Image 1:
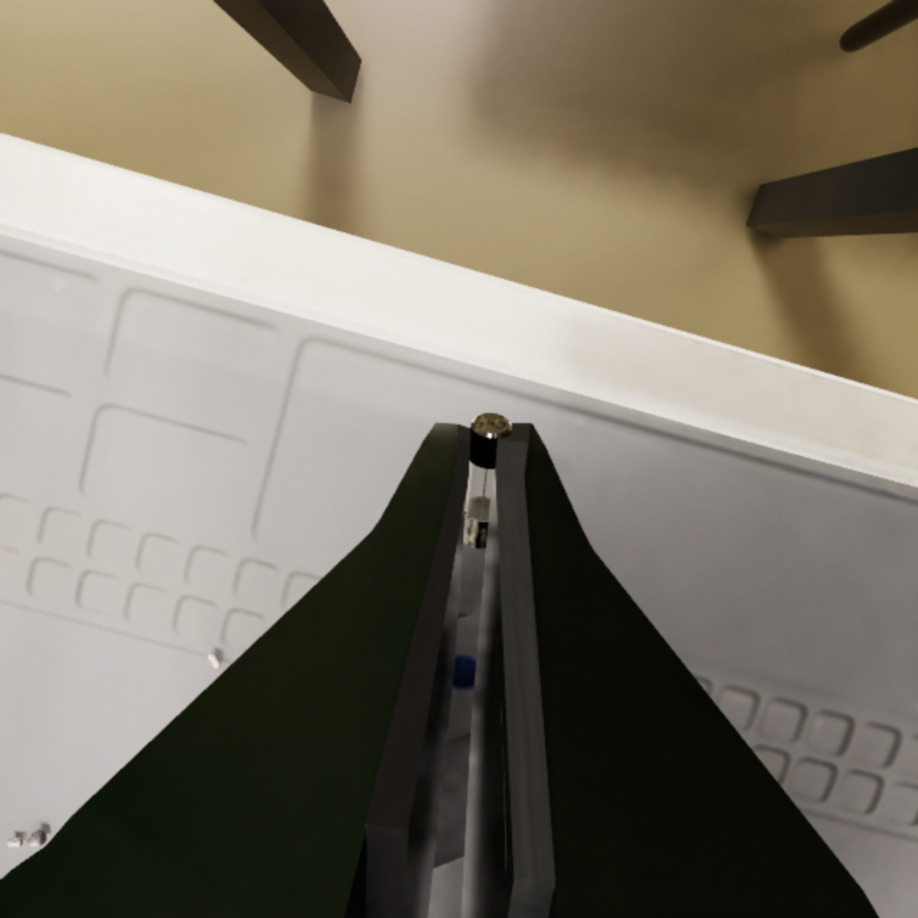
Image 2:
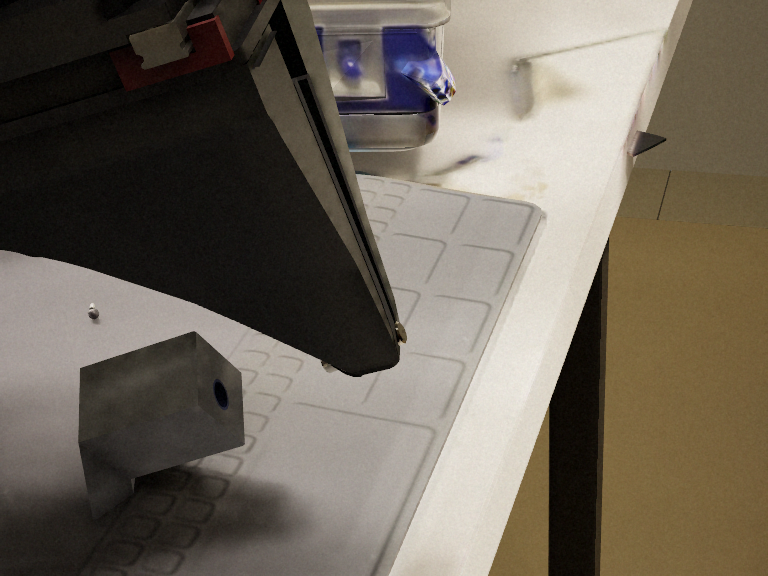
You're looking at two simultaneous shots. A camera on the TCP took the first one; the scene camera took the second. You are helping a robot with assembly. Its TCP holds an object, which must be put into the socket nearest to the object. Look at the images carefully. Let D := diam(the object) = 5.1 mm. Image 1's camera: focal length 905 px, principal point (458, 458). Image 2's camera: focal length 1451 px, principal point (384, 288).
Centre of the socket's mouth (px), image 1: (461, 672)
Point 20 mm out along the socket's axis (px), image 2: (300, 370)
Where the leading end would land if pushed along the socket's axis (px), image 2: (220, 395)
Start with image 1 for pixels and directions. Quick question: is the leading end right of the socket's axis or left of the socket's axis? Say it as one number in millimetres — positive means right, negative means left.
0.3
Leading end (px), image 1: (478, 537)
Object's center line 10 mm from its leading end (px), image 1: (485, 481)
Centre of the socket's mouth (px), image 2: (220, 394)
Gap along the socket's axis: 26.2 mm
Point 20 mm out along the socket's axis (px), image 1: (472, 572)
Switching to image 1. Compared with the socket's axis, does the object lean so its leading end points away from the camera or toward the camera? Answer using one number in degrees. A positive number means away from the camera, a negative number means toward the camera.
5
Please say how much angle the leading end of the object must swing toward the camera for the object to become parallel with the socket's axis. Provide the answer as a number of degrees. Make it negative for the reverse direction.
5
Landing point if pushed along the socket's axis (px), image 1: (463, 672)
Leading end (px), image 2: (325, 363)
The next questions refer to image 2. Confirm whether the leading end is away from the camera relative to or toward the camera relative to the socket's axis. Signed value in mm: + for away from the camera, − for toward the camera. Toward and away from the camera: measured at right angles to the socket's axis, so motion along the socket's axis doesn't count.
-0.3
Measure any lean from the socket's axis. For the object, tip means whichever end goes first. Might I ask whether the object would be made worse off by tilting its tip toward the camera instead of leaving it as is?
No
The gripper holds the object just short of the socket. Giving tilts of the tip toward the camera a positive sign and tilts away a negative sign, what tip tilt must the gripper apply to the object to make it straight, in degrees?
+2°
